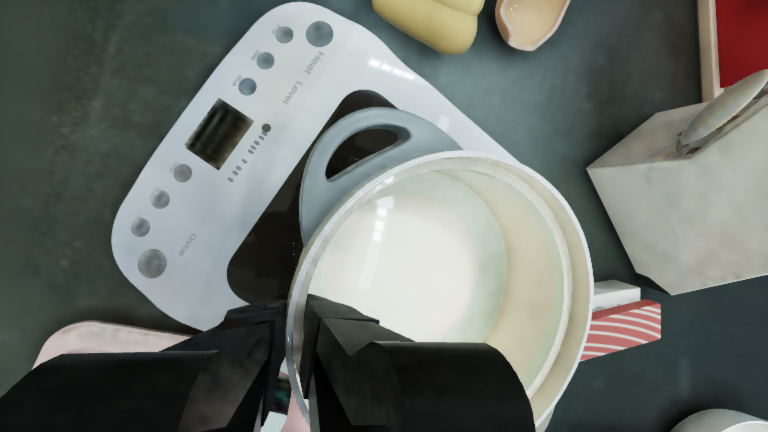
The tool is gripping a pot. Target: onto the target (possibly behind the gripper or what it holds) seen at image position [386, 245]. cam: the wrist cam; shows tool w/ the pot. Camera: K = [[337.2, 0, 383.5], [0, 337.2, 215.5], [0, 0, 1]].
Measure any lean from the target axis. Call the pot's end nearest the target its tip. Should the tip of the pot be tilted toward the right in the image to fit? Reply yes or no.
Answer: yes
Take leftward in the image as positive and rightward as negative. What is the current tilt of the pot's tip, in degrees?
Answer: 3°
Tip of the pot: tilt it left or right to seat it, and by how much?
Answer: Right by 3°
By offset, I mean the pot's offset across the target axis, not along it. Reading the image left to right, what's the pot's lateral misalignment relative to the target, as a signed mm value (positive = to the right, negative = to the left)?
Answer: +7.4 mm
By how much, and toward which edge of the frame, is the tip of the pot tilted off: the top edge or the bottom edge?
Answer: 2° toward the top edge
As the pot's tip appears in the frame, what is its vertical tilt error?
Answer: Tip tilted up
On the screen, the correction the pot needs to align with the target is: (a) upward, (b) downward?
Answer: (a) upward
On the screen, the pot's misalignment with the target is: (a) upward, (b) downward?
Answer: (b) downward
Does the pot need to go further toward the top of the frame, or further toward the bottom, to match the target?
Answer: Further toward the top
